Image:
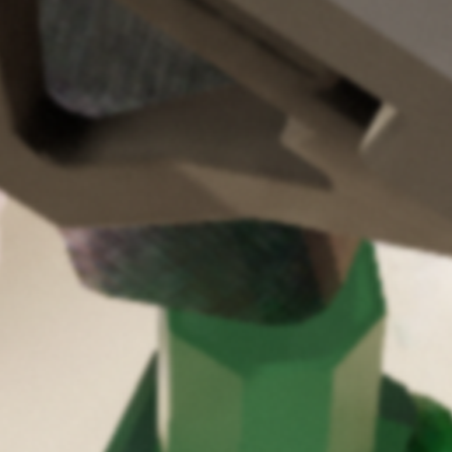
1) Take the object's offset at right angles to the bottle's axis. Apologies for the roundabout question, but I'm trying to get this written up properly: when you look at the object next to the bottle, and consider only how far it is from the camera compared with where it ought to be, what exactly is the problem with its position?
It's too far from the camera
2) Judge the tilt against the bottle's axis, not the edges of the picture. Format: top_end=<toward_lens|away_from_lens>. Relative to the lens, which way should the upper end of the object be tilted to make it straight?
top_end=away_from_lens
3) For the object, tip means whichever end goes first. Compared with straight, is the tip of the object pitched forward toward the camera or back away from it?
The tip is pitched back away from the camera.
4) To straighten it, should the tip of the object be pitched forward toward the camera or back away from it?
The tip should be pitched forward toward the camera.
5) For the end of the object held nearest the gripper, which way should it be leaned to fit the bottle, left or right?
right
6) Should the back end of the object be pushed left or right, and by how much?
Right, 13°
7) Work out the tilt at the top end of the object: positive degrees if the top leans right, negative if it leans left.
-13°
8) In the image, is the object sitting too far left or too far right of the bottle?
Left
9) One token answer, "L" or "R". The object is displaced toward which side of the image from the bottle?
L
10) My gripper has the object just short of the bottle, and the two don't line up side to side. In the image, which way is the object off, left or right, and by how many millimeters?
Left, 4.0 mm
